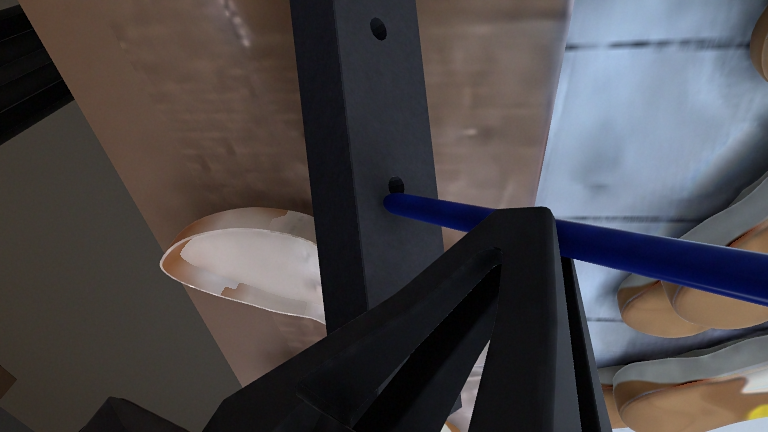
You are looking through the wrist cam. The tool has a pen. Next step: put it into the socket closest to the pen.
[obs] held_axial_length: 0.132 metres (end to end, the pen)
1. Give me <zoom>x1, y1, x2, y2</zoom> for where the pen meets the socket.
<zoom>310, 130, 440, 260</zoom>
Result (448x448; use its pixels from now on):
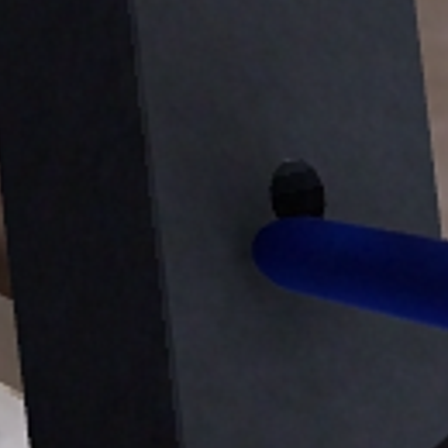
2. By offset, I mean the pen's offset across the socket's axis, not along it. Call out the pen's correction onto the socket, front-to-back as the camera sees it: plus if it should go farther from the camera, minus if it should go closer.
+8.2 mm
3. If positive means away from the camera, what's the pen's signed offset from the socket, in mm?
-8.2 mm
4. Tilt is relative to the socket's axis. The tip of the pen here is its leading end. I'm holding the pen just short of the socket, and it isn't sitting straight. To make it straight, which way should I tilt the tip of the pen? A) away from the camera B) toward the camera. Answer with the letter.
B
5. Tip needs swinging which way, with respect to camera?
Toward the camera.
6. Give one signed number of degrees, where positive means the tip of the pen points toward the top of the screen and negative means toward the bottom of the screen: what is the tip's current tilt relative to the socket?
11
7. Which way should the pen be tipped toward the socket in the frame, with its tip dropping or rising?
dropping
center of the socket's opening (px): [298, 197]
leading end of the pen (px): [275, 249]
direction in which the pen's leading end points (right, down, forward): [-0.54, -0.14, 0.83]
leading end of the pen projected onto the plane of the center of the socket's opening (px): [254, 252]
